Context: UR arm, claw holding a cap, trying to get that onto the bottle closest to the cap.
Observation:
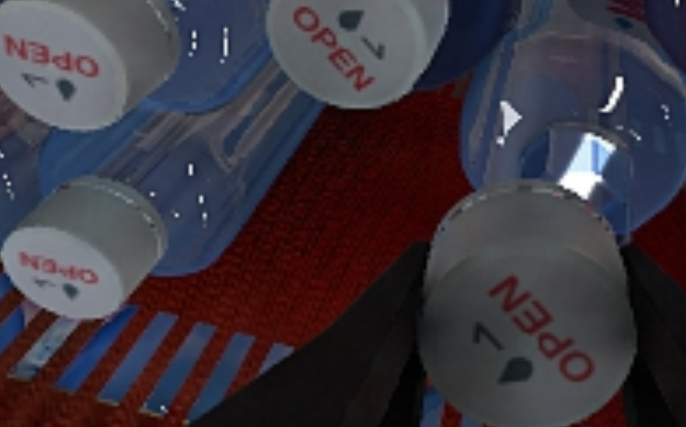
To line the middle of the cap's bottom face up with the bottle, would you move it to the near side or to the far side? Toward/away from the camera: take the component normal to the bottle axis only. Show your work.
Leading end at (524, 266), bottle at (571, 220)
Gap along the axis ≈ 26.9 mm
Pushed straight on, it lands at (536, 169)
Its miss has a component of 46.9 px to the near side
Scale that way ≈ 3.83 px/mm
Offset = 46.9 / 3.83 = 12.2 mm
So: far side

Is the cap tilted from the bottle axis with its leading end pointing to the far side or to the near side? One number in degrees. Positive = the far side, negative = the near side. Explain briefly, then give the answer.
If it were straight, the cap would be seen about 45° from end-on
It's seen about 31° from end-on
Its rear end leans 45 - 31 = 14° to the near side, so its leading end points to the far side
So: +14
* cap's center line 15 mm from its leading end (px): (526, 322)
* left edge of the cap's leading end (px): (428, 261)
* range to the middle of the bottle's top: 14.7 cm
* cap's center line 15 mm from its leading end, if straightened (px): (514, 341)
